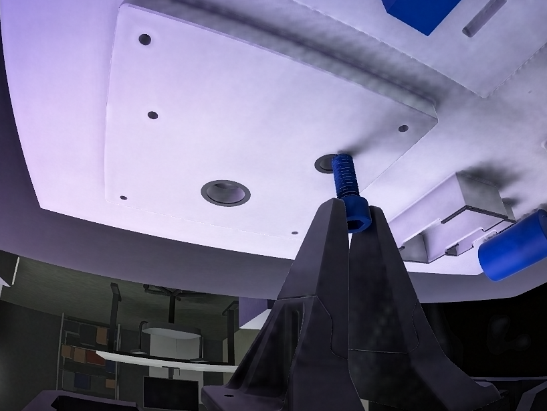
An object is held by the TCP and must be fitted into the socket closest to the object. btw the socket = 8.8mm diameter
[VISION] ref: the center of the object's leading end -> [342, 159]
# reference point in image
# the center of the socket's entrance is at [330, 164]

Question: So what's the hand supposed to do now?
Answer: Move the object 4.5 mm to the left and 4.3 mm away from the viewer. Then push it straight in.
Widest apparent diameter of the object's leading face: 21 px
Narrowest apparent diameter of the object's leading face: 13 px
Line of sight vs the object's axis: 52°
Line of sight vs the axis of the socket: 54°
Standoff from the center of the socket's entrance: 1.6 mm
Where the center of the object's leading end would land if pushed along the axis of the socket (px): [341, 156]
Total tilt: 2°
